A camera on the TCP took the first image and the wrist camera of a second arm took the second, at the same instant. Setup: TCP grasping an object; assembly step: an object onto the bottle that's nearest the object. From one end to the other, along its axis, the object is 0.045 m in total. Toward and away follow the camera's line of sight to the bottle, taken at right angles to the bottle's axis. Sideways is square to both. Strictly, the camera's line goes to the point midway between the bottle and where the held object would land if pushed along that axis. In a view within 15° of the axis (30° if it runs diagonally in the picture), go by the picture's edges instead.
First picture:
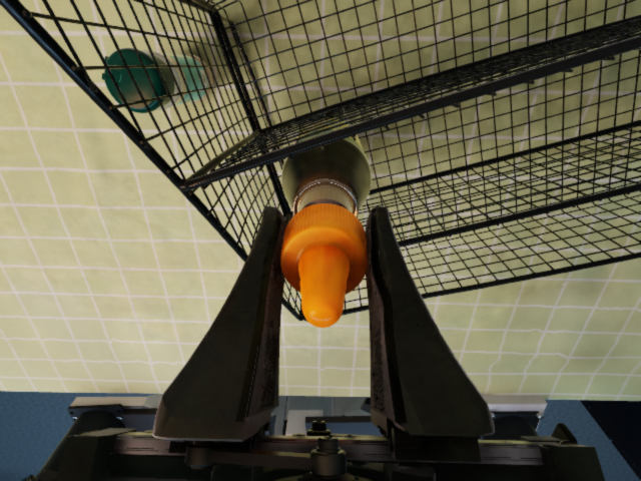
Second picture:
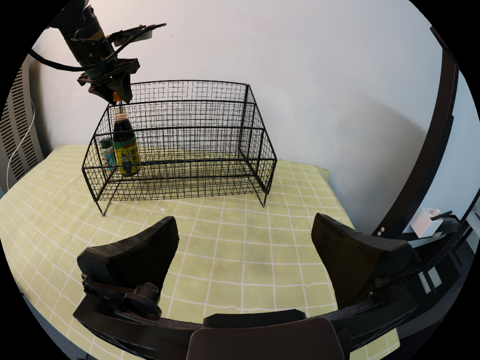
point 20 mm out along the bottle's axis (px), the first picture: [324, 232]
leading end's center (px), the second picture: [120, 100]
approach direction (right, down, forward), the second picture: [-0.11, 0.83, 0.55]
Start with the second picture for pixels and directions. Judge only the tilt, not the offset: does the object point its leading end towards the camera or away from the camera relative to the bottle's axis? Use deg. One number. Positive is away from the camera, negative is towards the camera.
1
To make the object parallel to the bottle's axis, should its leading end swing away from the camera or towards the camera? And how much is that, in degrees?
towards, 1 deg
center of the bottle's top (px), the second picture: [121, 114]
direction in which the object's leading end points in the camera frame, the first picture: [0.03, -0.48, 0.88]
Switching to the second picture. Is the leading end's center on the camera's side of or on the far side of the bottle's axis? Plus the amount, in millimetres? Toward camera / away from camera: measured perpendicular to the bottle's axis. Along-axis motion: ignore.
far side, 1.3 mm
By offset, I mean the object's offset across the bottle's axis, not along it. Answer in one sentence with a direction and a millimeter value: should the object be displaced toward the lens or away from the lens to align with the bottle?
It should be displaced 1.3 mm toward the lens.
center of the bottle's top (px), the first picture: [325, 213]
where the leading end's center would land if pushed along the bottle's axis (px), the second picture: [121, 114]
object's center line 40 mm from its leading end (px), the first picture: [322, 307]
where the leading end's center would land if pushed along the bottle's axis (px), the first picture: [325, 209]
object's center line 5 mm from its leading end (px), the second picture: [120, 97]
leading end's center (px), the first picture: [324, 240]
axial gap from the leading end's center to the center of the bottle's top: 31.3 mm
